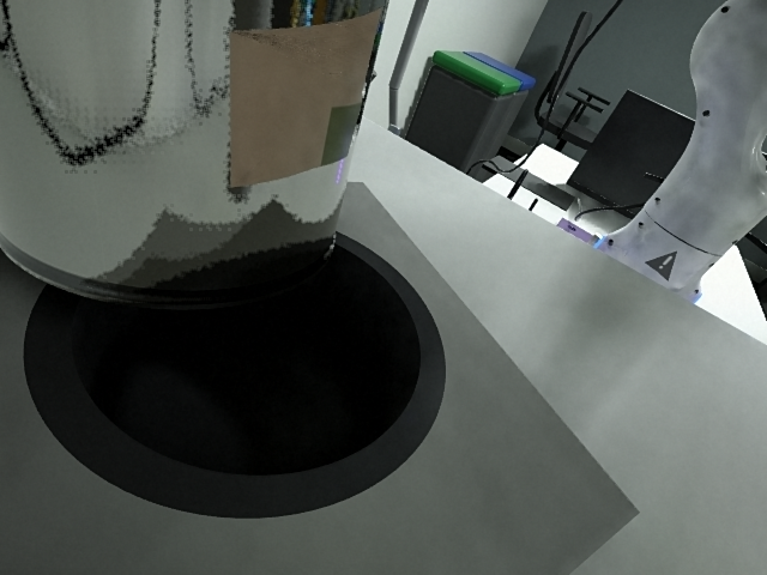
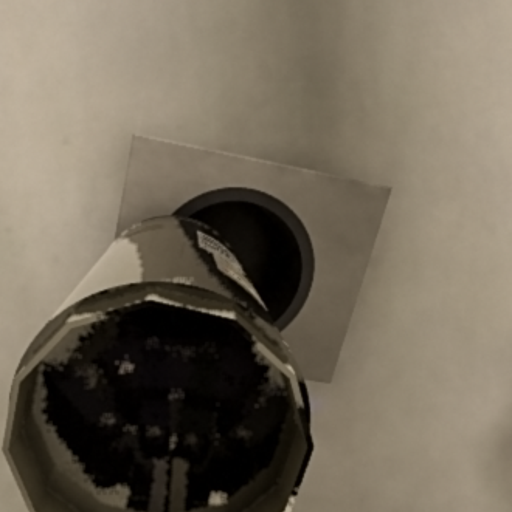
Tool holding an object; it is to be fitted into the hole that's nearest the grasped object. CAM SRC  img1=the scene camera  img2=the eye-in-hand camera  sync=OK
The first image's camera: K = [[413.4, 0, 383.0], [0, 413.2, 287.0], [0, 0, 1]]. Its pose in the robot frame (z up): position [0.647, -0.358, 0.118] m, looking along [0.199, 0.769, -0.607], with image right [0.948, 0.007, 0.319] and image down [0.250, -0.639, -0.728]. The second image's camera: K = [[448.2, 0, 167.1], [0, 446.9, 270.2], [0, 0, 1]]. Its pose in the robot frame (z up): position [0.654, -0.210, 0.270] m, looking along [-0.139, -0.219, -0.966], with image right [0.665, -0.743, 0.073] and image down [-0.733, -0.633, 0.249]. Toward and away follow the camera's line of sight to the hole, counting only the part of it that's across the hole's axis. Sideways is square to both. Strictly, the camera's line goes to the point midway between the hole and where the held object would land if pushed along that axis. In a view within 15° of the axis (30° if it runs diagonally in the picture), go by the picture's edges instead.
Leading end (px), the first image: (189, 215)
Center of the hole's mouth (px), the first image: (271, 314)
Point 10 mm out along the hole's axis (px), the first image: (278, 283)
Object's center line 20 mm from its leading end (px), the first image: (190, 135)
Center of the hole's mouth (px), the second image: (231, 272)
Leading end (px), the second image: (170, 287)
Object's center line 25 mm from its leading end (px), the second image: (168, 302)
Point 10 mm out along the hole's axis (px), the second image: (235, 277)
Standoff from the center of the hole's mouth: 7 mm
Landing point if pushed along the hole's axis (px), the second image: (169, 283)
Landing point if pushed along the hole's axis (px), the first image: (188, 236)
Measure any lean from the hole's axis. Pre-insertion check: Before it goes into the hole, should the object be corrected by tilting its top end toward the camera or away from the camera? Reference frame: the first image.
Its top end should be tilted 5.4° toward the camera.
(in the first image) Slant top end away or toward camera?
toward
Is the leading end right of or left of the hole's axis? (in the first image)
Left
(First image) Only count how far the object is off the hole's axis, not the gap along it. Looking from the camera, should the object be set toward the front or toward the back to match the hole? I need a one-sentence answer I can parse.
It should be set toward the front.
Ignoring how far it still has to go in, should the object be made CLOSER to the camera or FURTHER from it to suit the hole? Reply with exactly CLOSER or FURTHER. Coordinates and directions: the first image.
CLOSER
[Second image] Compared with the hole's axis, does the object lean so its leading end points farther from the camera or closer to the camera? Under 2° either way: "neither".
Farther
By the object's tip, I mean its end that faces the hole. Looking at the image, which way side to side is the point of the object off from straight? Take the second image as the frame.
Right
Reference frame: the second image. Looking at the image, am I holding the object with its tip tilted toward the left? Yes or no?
No
